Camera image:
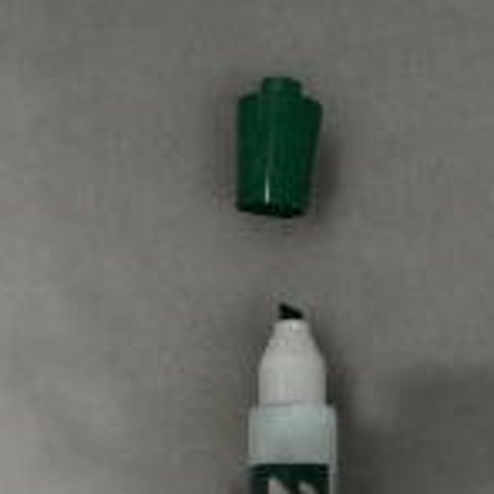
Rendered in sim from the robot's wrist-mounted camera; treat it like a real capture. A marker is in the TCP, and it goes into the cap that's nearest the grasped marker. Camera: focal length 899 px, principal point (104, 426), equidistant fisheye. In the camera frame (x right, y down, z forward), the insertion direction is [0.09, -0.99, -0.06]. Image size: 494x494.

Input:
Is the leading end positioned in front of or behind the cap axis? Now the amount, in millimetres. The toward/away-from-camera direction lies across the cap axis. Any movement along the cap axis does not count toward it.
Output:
Unclear from this view: somewhere between 14.0 mm in front and 1.0 mm behind. I'd look again from closer, or from another side.

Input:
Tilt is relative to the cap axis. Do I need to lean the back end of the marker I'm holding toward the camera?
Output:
No.

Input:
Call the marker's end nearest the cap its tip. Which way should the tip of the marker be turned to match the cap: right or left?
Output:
Right

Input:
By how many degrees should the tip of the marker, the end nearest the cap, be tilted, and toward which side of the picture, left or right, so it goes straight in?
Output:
6° to the right
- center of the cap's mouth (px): (272, 210)
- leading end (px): (286, 302)
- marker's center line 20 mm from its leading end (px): (287, 399)
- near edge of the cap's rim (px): (272, 203)
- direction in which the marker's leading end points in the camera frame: [0.03, -0.99, 0.14]
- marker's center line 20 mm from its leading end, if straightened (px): (277, 400)
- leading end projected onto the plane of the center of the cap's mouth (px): (293, 210)
